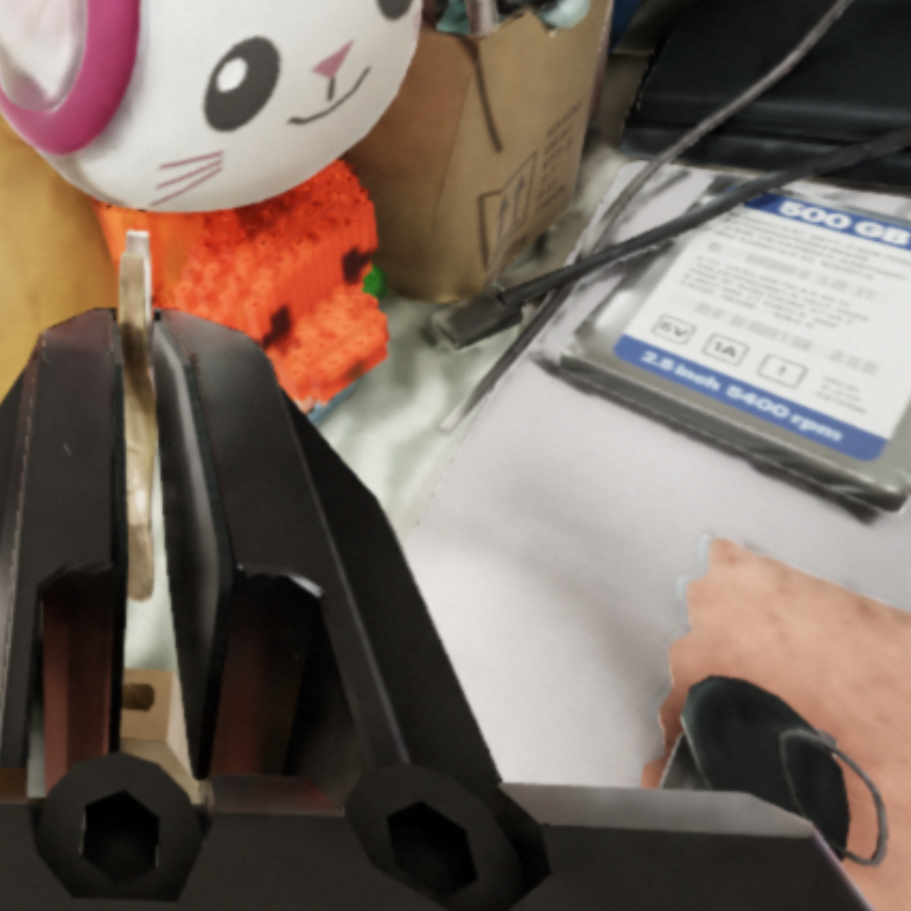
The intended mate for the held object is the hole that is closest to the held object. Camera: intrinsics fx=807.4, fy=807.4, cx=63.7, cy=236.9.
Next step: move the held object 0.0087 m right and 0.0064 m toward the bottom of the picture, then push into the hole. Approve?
Not yet. That move goes the wrong way. Tilt the held object's back end 15.3 deg left, pivoting on its leading end. Shift the held object 0.0087 m left and 0.0064 m toward the bottom of the picture. Then guide it straight in.
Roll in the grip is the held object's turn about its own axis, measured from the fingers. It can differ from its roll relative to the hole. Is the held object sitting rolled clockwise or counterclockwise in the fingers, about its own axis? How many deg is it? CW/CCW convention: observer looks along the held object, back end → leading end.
10.7 deg clockwise
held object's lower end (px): (138, 597)
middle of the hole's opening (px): (137, 696)
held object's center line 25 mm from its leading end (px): (138, 529)
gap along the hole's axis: 0.0286 m
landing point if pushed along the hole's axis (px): (174, 659)
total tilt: 15.3 deg
